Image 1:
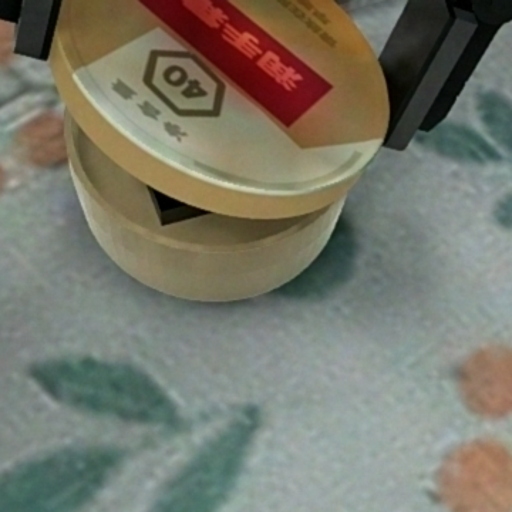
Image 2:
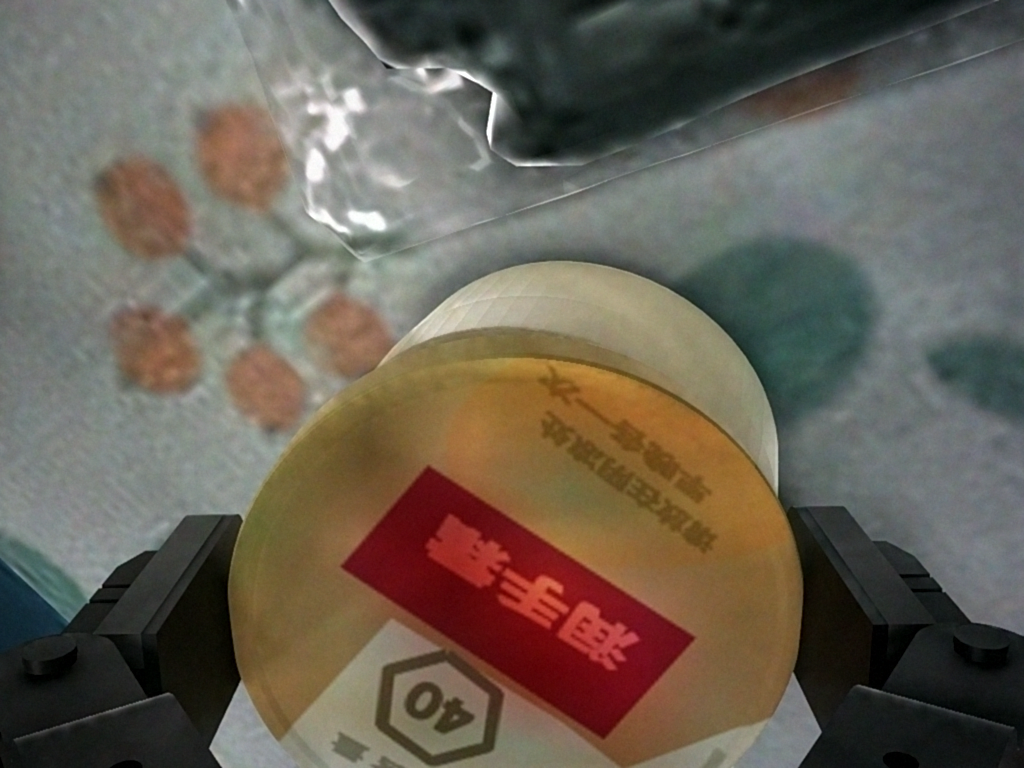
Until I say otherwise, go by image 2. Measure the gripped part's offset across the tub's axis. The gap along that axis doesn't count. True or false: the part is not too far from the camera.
True
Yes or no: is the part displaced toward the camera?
Yes
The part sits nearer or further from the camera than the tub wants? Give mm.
Nearer, 0.8 mm.
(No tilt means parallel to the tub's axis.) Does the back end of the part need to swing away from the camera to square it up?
Yes
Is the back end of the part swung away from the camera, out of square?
No
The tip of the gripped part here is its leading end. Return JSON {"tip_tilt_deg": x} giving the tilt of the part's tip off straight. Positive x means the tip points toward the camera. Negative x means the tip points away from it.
{"tip_tilt_deg": -14}
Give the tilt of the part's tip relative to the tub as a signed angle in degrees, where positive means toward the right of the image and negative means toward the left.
-13°
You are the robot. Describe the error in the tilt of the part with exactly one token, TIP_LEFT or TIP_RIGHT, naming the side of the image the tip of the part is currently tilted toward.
TIP_LEFT
